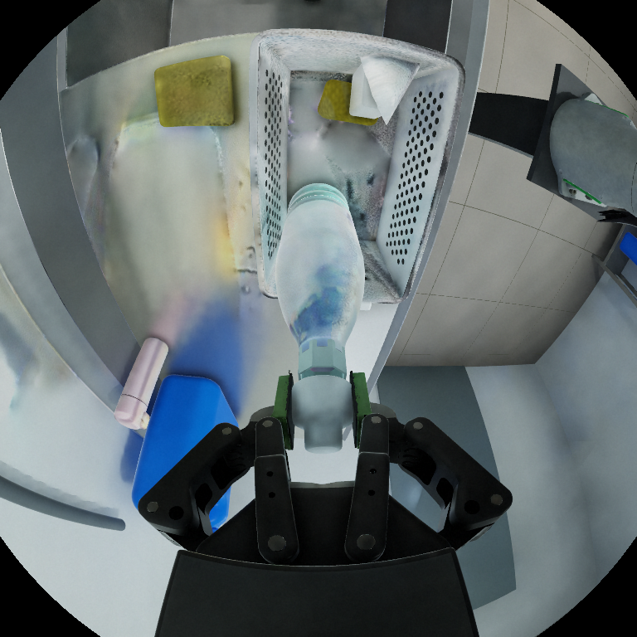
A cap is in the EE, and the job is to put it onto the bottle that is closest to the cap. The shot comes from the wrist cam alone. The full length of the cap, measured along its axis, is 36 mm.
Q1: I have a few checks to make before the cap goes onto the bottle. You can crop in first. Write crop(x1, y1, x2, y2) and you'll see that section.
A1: crop(250, 320, 390, 460)
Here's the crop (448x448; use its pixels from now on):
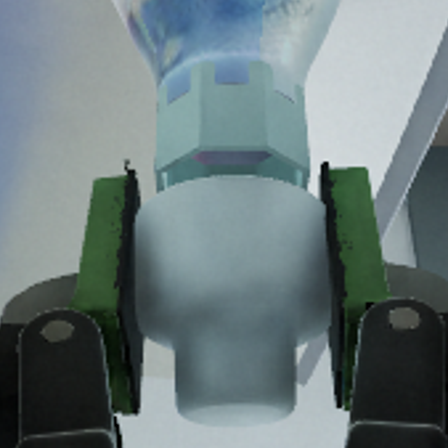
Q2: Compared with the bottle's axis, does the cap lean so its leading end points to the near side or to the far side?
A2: Near side
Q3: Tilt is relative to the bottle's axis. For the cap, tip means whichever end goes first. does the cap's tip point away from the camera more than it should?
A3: no
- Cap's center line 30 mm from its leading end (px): [235, 381]
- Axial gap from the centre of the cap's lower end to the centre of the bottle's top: 5 mm
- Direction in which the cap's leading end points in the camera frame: [-0.01, -0.74, 0.67]
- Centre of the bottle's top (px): [232, 188]
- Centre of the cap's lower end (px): [232, 220]
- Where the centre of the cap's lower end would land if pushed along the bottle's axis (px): [231, 194]
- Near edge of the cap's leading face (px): [231, 171]
